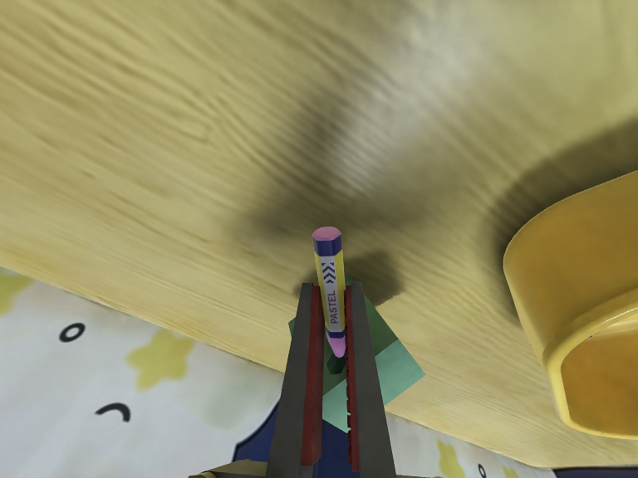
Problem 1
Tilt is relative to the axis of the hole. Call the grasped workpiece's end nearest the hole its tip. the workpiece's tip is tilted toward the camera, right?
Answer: no
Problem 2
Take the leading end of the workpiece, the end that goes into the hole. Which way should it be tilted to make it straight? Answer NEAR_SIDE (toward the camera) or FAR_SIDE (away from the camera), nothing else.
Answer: NEAR_SIDE
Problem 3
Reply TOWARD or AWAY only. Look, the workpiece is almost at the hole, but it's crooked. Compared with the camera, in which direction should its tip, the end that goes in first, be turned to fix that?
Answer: TOWARD
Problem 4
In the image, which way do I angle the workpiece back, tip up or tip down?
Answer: Tip up
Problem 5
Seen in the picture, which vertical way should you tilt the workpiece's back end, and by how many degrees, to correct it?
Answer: Down, 23.3°
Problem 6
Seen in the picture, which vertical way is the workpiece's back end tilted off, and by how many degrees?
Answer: Up, 23.3°
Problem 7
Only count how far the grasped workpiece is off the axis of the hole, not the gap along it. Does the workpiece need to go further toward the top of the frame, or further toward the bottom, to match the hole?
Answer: Further toward the bottom
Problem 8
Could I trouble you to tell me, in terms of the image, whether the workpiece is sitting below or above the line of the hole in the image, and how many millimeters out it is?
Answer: Above, 5 mm
